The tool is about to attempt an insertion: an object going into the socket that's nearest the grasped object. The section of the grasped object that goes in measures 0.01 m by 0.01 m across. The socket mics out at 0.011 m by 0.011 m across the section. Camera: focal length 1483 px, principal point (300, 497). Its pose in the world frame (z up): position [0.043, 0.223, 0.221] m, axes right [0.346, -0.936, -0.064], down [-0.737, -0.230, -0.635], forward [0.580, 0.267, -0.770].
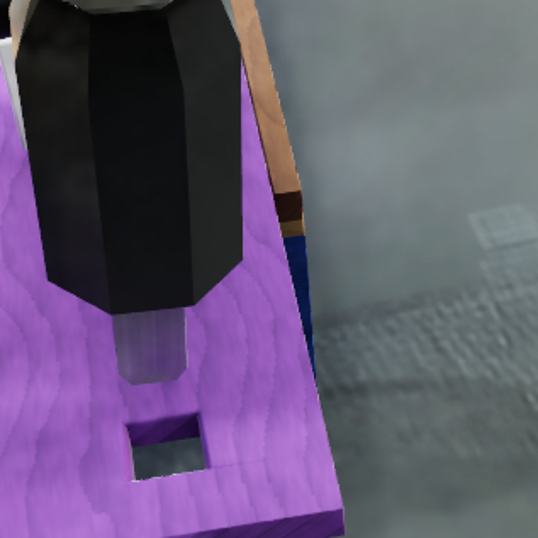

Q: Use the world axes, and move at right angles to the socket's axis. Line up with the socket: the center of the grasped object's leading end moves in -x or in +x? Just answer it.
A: -x
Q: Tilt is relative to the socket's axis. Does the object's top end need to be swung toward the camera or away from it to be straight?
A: The top end needs to be swung away from the camera.
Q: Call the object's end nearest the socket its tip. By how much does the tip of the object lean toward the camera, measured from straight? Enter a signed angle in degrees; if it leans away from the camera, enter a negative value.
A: -3°
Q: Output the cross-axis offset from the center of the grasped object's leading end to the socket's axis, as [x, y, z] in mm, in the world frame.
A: [-4.1, -2.2, 0.0]
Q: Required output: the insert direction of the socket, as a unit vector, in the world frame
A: [0.00, 0.00, -1.00]
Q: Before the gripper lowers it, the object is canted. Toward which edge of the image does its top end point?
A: Right
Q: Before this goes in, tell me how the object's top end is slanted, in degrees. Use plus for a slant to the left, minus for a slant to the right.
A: -5°
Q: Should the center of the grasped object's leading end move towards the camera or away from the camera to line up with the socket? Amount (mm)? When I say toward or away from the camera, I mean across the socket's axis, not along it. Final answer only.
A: Towards, 4.6 mm
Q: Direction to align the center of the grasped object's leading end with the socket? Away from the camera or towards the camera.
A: Towards
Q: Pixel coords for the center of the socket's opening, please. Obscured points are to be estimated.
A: (164, 443)
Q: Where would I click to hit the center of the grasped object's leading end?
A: (151, 366)
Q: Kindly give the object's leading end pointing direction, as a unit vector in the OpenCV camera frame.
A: [-0.02, 0.61, 0.79]
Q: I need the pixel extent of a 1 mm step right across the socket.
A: 6.6
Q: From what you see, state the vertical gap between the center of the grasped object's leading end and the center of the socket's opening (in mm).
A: 12.2 mm
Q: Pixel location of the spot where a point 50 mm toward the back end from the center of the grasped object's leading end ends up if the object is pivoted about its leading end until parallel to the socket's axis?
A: (93, 77)
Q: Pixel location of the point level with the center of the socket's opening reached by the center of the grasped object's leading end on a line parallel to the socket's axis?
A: (162, 421)
